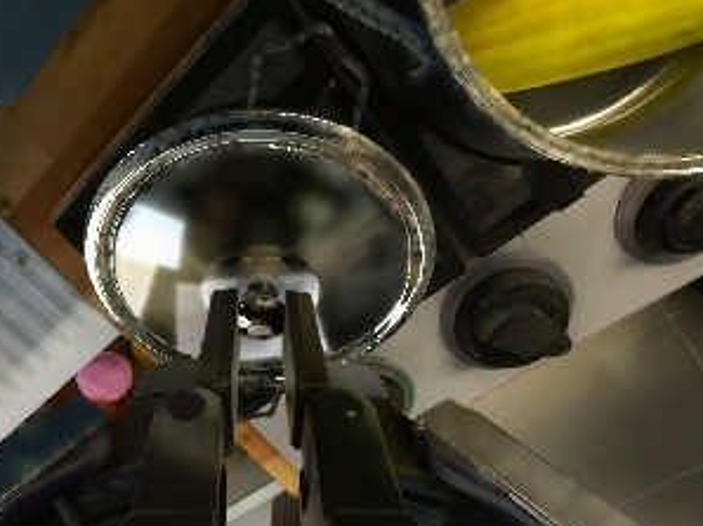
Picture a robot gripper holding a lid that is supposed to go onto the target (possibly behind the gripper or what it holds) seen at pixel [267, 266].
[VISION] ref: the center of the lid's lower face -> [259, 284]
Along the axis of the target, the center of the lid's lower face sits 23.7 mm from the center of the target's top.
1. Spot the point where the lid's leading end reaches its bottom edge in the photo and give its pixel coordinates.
[260, 369]
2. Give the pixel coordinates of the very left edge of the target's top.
[131, 263]
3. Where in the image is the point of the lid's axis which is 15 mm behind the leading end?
[259, 321]
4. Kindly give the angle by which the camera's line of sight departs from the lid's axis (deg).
43.0°
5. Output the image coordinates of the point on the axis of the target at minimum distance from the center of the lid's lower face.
[260, 285]
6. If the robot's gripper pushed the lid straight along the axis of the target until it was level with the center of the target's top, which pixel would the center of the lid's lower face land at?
[266, 265]
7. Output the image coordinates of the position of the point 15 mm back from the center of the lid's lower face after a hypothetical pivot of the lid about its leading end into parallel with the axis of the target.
[253, 300]
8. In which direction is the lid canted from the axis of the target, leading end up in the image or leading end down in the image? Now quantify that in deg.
Up, 26.4°
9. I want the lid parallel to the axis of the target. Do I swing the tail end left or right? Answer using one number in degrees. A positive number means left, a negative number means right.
+5.3
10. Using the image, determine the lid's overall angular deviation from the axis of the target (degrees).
27.0°
